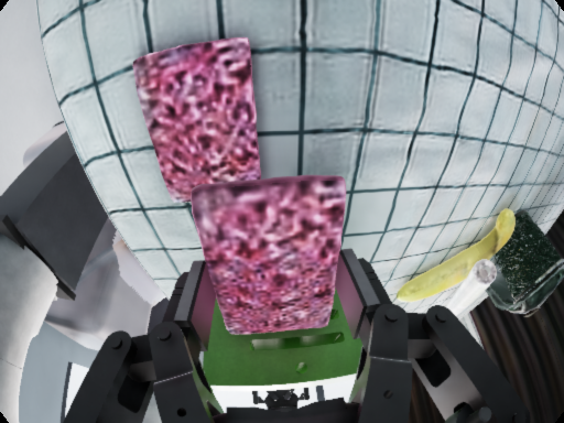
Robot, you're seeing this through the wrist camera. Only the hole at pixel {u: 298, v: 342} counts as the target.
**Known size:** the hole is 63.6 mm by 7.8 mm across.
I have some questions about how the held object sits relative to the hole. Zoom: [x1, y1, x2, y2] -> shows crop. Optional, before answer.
[160, 123, 460, 423]
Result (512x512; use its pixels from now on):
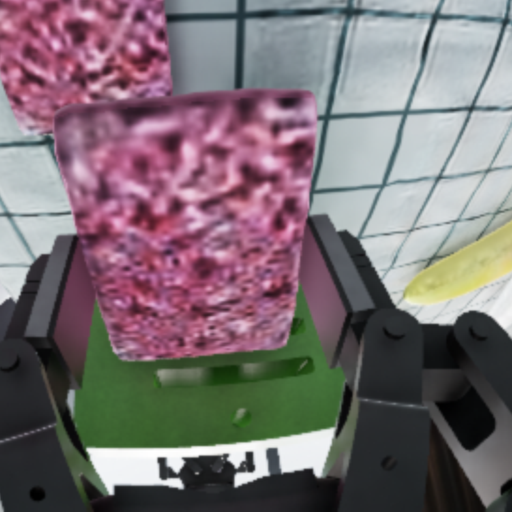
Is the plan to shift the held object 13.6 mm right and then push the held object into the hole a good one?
No. Tilt the held object's rear end 7° right and 14° to the near side, pivoting on its leading end. Then make that move, and push it straight in.
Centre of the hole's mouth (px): [235, 374]
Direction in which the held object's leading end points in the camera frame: [0.03, 0.89, 0.46]
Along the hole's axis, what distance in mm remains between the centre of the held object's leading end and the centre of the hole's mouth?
Unclear at this size: about 4 to 21 mm. A closer look would settle it.
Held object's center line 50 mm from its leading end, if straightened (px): [209, 289]
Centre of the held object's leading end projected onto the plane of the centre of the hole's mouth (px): [201, 365]
